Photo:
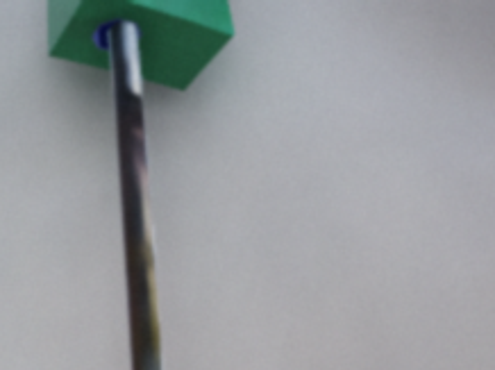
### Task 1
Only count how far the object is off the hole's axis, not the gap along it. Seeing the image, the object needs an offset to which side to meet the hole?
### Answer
The left

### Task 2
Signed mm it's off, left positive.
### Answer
-1.7 mm

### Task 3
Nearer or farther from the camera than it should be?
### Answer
nearer

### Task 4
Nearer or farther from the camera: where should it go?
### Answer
farther
